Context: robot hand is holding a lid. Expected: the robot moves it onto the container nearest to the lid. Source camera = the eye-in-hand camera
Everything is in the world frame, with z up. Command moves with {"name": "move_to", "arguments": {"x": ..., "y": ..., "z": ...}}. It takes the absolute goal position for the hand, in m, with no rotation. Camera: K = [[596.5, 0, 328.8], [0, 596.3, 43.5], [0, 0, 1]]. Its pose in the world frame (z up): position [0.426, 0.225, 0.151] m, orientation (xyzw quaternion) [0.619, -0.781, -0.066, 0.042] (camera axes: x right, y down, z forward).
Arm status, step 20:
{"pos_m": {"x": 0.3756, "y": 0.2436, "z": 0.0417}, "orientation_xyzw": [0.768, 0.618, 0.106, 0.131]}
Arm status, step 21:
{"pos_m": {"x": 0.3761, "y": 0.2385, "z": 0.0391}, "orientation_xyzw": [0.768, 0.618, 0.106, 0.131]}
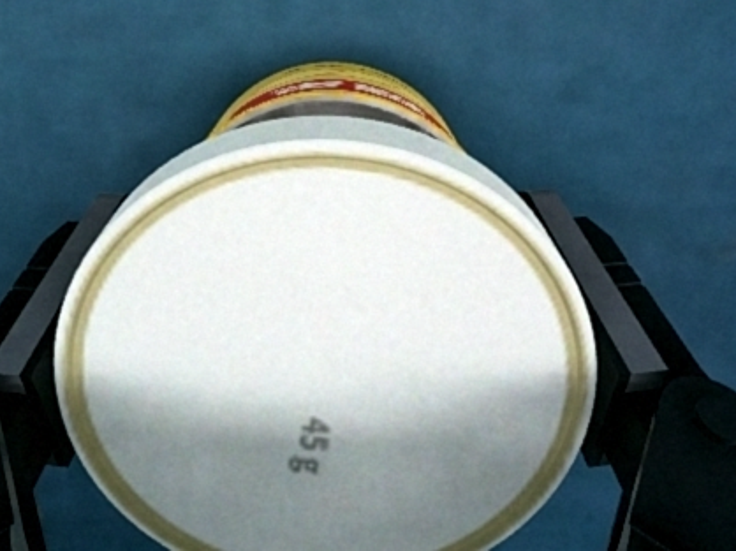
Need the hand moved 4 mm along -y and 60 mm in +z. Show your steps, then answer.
Now at {"x": 0.3761, "y": 0.2385, "z": 0.0391}
Move by {"x": 0.0000, "y": -0.0040, "z": 0.0600}
x: 0.3761 + 0.0000 = 0.3761
y: 0.2385 - 0.0040 = 0.2345
z: 0.0391 + 0.0600 = 0.0991
Answer: {"name": "move_to", "arguments": {"x": 0.3761, "y": 0.2345, "z": 0.0991}}
